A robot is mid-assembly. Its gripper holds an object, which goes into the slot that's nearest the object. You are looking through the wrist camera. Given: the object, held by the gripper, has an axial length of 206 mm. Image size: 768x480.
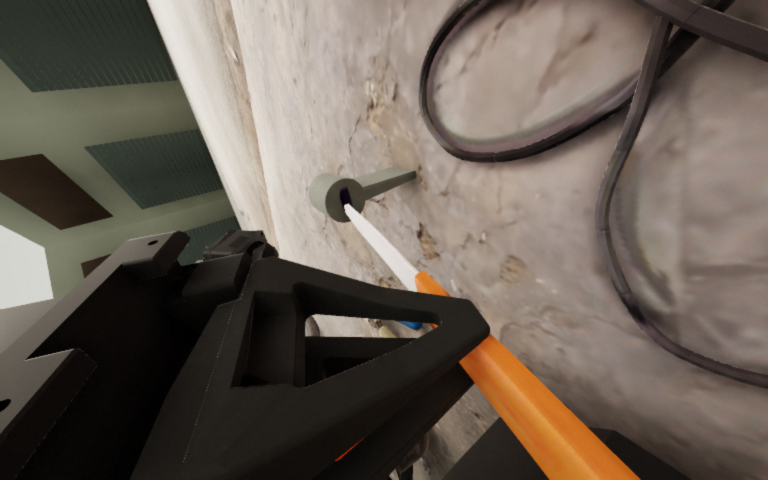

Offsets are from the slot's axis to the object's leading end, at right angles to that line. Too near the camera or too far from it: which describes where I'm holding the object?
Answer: Too near the camera.
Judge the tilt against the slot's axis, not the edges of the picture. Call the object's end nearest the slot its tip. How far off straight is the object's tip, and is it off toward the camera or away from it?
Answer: 3°, away from the camera
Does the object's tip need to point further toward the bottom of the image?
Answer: Yes
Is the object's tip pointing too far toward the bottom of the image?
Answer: No
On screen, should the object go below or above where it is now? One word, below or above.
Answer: above
